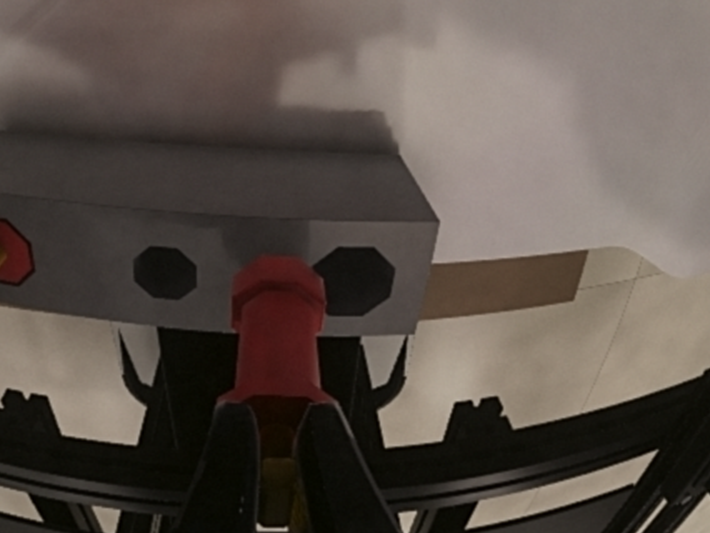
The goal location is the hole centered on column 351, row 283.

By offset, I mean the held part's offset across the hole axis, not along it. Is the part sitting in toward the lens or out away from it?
in
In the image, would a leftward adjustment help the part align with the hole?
No
